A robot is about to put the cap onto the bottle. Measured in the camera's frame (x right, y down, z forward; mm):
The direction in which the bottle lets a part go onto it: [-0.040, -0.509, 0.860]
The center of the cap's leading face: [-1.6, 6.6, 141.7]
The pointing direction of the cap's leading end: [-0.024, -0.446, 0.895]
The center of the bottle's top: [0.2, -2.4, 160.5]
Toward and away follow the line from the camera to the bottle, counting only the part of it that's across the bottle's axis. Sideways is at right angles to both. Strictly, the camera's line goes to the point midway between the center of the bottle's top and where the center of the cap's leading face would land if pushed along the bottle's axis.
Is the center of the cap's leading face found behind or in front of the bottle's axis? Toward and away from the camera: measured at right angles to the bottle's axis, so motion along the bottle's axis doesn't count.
in front

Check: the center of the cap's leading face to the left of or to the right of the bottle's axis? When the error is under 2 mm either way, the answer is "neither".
left

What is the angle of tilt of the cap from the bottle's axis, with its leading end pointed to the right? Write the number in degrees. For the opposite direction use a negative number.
1

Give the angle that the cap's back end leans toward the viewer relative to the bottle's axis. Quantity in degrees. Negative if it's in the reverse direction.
4
